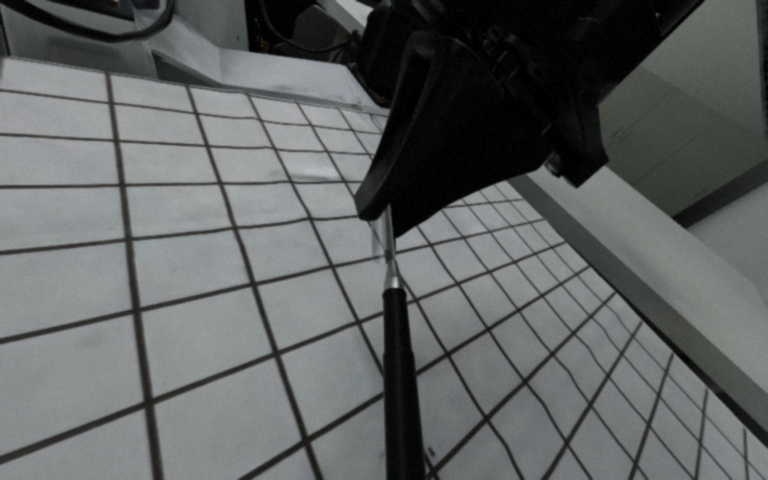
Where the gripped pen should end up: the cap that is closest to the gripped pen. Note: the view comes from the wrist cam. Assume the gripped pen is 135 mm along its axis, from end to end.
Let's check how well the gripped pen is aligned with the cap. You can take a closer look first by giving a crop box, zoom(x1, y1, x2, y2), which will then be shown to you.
zoom(350, 210, 490, 350)
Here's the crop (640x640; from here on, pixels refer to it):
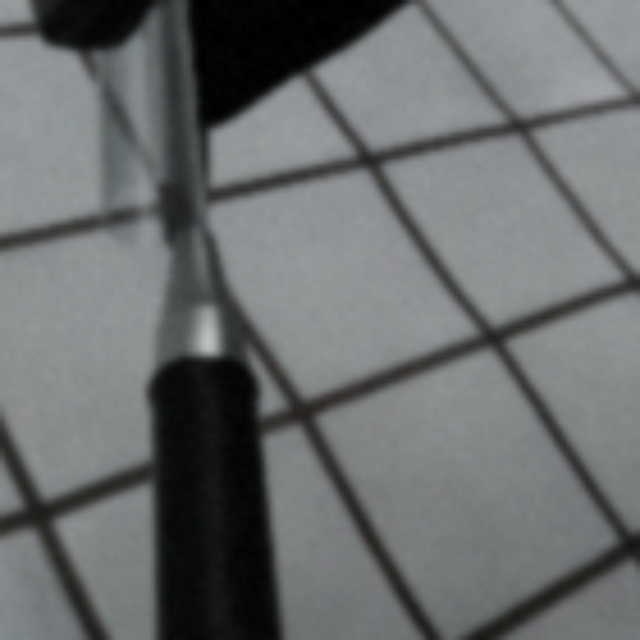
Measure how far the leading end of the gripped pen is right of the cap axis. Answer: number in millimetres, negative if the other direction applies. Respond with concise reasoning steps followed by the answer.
Leading end at (193, 238), cap at (152, 216)
Gap along the axis ≈ 6.8 mm
Pushed straight in, it lands at (188, 177)
Its miss has a component of 38.5 px right
Scale that way ≈ 11.14 px/mm
Offset = 38.5 / 11.14 = 3.5 mm
So: 3.5
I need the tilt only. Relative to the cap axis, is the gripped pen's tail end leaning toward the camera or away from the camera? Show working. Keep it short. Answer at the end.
Leading end at (193, 238)
30 mm back along its center line: (214, 566)
If it were straight, that would be at (222, 582)
The difference has a component of 14.5 px toward the camera
At about 6.11 px/mm, that's 14.5 / 6.11 = 2.4 mm
Its tail end leans asin(2.4 / 30) = 5° that way, so its leading end points away from the camera
So: Toward
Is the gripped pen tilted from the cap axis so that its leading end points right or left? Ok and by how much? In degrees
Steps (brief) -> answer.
Leading end at (193, 238)
30 mm back along its center line: (214, 566)
If it were straight, that would be at (222, 582)
The difference has a component of 6.8 px left
At about 14.61 px/mm, that's 6.8 / 14.61 = 0.5 mm
Its tail end leans asin(0.5 / 30) = 1° that way, so its leading end points right
So: Right, 1 degree
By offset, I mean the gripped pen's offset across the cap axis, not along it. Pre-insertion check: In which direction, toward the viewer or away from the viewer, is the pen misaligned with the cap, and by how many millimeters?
Toward the viewer, 5.2 mm
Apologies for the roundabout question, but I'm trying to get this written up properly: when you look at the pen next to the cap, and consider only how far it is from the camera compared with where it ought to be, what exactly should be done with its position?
Move it farther from the camera
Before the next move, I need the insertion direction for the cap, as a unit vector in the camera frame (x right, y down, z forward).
[-0.05, -0.74, 0.67]
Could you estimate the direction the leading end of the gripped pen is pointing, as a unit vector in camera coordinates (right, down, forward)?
[-0.03, -0.69, 0.73]
